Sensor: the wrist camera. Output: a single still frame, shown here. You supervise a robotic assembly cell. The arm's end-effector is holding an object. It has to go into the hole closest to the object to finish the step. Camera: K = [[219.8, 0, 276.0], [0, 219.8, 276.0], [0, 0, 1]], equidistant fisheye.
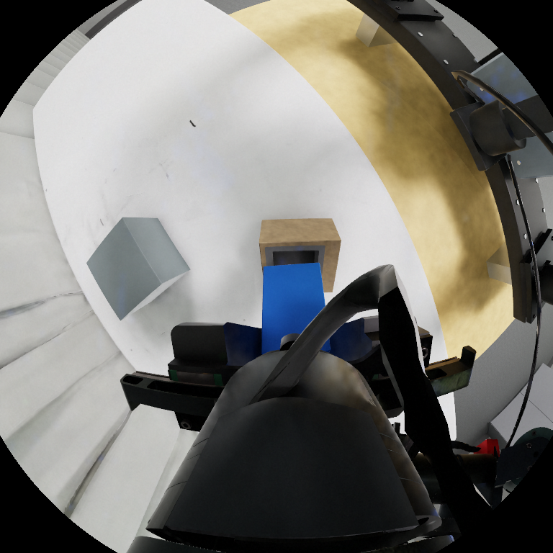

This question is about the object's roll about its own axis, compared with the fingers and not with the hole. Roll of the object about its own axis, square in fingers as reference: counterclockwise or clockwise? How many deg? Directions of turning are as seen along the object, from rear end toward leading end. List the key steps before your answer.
Across its leading end, its midline runs from [267, 281] to [318, 277]
Square in the fingers, that would run from [267, 281] to [318, 278]
So it's rolled about 1° counterclockwise
Answer: 1° counterclockwise

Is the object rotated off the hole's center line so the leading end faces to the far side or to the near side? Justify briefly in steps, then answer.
Leading end at [292, 279]
30 mm back along its center line: [294, 311]
If it were straight, that would be at [294, 306]
The difference has a component of 5.7 px to the far side
At about 0.79 px/mm, that's 5.7 / 0.79 = 7.2 mm
Its rear end leans asin(7.2 / 30) = 14° that way, so its leading end points to the near side
Answer: near side

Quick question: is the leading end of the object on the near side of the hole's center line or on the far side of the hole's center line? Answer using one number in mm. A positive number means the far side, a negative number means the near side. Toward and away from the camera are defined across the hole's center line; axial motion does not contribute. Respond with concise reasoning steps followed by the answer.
Leading end at [292, 279], hole at [295, 269]
Gap along the axis ≈ 29.3 mm
Pushed straight in, it lands at [291, 259]
Its miss has a component of 10.8 px to the near side
Scale that way ≈ 0.78 px/mm
Offset = 10.8 / 0.78 = 13.8 mm
Answer: -13.8

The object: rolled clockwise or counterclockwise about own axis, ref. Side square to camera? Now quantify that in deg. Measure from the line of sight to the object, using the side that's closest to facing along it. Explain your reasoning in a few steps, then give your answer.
Across its leading end, its midline runs from [267, 281] to [318, 277]
Square to the camera, that would run from [267, 281] to [318, 278]
So it's rolled about 1° counterclockwise
Answer: 1° counterclockwise

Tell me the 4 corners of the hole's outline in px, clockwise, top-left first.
[270, 251], [319, 250], [315, 285], [273, 286]

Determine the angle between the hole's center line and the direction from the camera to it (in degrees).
41
